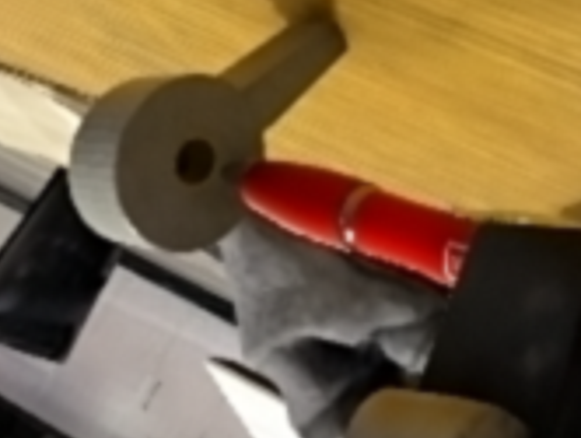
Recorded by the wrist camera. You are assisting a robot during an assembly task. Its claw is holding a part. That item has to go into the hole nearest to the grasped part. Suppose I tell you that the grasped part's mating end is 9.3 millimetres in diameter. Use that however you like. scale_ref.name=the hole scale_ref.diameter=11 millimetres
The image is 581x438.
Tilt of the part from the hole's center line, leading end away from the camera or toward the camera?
Away
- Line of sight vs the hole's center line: 32.4°
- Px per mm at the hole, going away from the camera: 3.6
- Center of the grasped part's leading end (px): [228, 172]
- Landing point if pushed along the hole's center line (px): [200, 169]
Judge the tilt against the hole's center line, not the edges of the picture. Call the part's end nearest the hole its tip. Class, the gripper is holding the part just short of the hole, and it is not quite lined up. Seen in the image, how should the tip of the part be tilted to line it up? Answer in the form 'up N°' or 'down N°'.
down 6.5°
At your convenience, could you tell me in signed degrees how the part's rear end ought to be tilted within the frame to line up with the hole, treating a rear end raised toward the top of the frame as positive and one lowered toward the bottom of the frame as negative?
+6.5°
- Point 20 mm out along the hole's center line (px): [244, 165]
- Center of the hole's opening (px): [196, 161]
